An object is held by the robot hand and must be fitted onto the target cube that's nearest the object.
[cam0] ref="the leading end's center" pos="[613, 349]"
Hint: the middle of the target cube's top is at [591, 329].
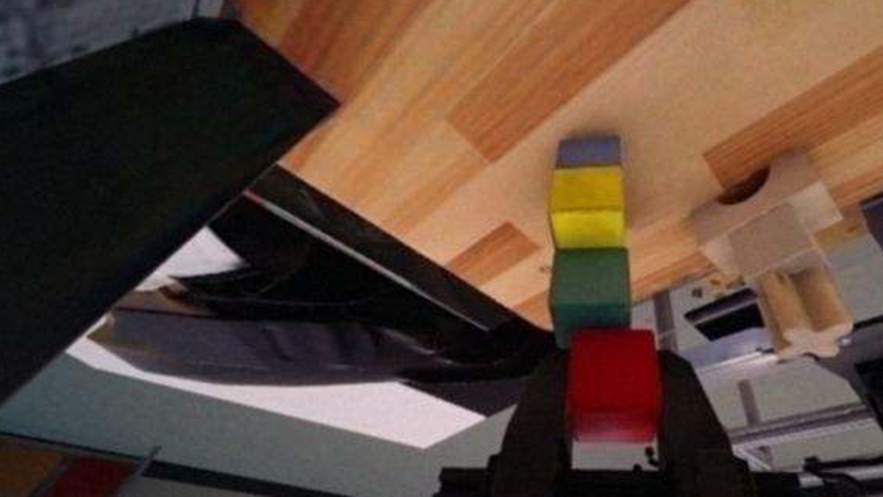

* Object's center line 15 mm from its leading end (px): [613, 387]
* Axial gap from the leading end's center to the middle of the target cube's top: 3 mm

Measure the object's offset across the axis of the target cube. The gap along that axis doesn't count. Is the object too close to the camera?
No.

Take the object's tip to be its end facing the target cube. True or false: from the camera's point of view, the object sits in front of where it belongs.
False
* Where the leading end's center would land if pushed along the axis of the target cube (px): [612, 343]
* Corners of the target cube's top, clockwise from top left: [547, 306], [631, 304], [630, 349], [557, 349]
